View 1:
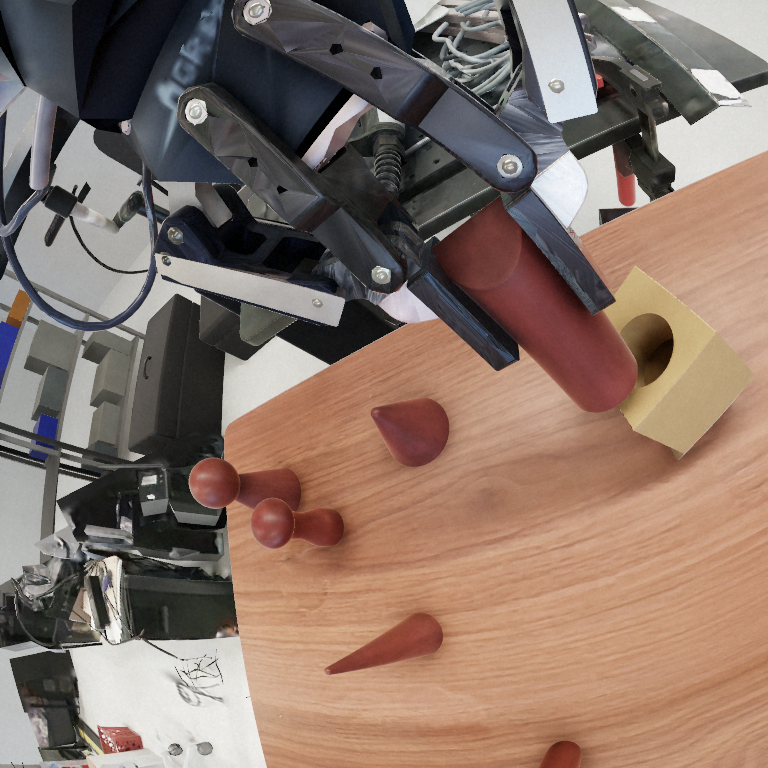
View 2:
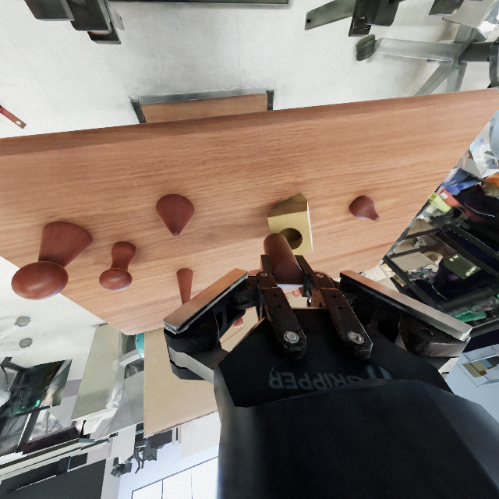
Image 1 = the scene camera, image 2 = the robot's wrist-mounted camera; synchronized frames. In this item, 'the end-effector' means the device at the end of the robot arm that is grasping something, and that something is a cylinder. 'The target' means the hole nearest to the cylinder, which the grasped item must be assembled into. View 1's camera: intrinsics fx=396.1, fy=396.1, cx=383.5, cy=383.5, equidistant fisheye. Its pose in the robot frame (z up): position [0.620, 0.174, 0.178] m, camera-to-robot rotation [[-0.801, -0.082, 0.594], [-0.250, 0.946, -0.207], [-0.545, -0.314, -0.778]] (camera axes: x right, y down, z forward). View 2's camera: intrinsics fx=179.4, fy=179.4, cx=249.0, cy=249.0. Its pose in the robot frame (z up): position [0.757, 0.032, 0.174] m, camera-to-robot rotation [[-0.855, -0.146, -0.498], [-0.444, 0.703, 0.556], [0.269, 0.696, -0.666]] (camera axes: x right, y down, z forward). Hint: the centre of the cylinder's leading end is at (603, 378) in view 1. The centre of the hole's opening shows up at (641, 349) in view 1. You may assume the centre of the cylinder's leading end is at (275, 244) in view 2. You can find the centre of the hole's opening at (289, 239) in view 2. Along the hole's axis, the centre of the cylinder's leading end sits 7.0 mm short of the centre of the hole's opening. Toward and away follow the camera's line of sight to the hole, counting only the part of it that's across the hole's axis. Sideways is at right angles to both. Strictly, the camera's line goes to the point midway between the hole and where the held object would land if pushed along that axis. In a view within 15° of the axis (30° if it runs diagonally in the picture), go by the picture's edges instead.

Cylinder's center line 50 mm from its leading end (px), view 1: (525, 284)
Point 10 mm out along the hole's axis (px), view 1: (625, 339)
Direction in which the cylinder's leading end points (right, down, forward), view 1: [0.75, 0.51, 0.43]
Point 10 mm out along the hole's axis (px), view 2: (288, 243)
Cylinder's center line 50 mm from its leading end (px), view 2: (282, 267)
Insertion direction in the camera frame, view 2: [0.27, -0.48, 0.83]
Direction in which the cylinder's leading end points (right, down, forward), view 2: [0.00, -0.43, 0.90]
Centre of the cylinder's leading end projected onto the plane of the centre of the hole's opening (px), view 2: (276, 241)
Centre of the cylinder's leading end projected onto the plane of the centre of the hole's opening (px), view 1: (615, 384)
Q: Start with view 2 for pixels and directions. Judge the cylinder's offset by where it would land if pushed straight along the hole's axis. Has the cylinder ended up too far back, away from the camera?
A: Yes
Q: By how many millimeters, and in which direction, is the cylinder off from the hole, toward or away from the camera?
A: 7 mm away from the camera
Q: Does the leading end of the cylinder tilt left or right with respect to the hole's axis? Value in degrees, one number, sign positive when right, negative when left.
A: -15
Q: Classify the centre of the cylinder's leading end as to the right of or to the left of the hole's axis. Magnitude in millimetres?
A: Left, 14 mm
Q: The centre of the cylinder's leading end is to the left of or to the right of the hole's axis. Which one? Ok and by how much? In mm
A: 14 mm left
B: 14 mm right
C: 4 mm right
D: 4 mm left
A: A
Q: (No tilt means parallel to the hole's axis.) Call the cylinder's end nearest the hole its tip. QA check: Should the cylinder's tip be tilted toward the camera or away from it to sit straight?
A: The tip should be tilted 7° toward the camera.
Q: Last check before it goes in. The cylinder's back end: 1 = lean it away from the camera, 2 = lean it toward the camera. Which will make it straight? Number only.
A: 1
